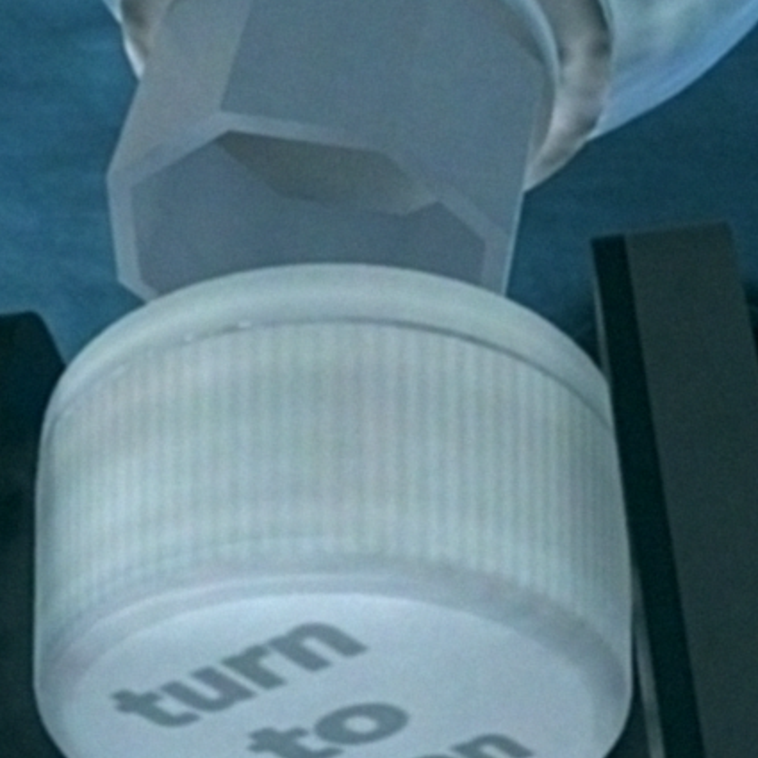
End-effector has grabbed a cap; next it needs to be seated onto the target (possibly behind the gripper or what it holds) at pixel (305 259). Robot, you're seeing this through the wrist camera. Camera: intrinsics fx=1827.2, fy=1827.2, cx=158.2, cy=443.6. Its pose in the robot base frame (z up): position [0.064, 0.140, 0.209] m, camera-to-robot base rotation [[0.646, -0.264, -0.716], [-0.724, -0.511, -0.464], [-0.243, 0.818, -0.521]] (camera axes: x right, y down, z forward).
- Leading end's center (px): (328, 453)
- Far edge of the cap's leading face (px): (290, 604)
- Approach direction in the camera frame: [0.24, -0.82, 0.52]
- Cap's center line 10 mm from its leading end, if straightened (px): (290, 613)
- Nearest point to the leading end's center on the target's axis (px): (252, 461)
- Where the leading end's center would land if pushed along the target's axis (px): (377, 247)
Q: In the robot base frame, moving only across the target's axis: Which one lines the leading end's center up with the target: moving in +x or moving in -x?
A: -x
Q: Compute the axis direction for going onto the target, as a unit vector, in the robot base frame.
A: [0.00, 0.00, -1.00]
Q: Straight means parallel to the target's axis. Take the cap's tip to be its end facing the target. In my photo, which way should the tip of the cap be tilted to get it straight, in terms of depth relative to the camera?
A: Toward the camera
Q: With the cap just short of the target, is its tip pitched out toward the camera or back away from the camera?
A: Back away from the camera
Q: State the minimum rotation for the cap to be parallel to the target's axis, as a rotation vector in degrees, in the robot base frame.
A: [-5, -11, 0]
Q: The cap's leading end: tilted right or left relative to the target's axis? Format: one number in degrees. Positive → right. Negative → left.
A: -11
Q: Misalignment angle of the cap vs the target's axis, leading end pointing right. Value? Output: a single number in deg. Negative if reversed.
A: -11
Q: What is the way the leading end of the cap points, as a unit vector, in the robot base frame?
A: [-0.18, 0.09, -0.98]
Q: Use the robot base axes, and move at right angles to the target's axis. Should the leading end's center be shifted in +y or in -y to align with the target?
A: +y
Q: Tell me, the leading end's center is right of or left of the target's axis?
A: Right
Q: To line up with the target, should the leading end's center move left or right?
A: Left
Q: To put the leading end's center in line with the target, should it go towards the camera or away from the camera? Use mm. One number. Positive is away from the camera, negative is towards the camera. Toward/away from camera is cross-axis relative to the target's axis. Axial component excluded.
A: 2.7
